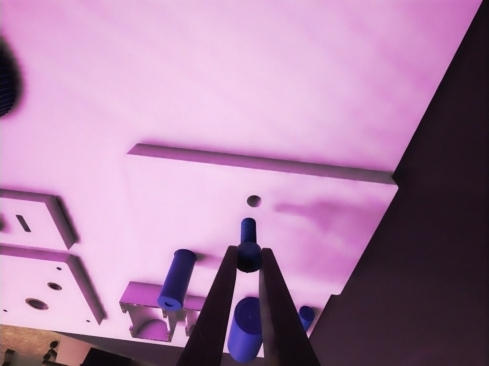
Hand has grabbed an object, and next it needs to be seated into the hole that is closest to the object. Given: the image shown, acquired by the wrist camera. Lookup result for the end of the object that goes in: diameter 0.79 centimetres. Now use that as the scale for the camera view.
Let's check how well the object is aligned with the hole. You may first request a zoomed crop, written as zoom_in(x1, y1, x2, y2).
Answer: zoom_in(200, 170, 300, 270)
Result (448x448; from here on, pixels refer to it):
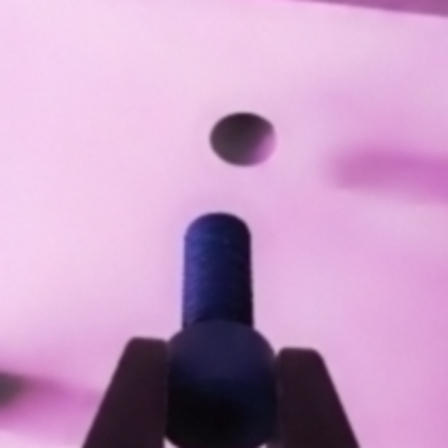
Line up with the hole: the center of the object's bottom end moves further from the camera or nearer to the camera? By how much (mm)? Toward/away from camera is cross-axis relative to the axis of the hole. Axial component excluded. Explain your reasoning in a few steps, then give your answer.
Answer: Leading end at (217, 234), hole at (244, 140)
Gap along the axis ≈ 15.5 mm
Pushed straight in, it lands at (225, 153)
Its miss has a component of 14.2 px further from the camera
Scale that way ≈ 5.88 px/mm
Offset = 14.2 / 5.88 = 2.4 mm
So: Nearer, 2.4 mm
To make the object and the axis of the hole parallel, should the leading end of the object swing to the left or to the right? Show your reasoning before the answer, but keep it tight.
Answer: Leading end at (217, 234)
20 mm back along its center line: (217, 360)
If it were straight, that would be at (205, 365)
The difference has a component of 12.3 px to the right
At about 9.46 px/mm, that's 12.3 / 9.46 = 1.3 mm
Its back end leans asin(1.3 / 20) = 4° that way, so its leading end points to the left
So: Right
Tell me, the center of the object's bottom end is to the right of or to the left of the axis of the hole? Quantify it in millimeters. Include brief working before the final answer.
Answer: Leading end at (217, 234), hole at (244, 140)
Gap along the axis ≈ 15.5 mm
Pushed straight in, it lands at (225, 153)
Its miss has a component of 18.1 px to the left
Scale that way ≈ 7.59 px/mm
Offset = 18.1 / 7.59 = 2.4 mm
So: Left, 2.4 mm
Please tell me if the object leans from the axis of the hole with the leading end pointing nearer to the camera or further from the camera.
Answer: Further
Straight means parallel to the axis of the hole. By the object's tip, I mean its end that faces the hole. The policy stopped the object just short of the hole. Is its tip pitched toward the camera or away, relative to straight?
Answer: Its tip is pitched away from the camera.
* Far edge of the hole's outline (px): (242, 166)
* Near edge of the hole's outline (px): (246, 113)
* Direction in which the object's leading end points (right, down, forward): [0.01, -0.53, 0.84]
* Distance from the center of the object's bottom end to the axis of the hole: 3.4 mm
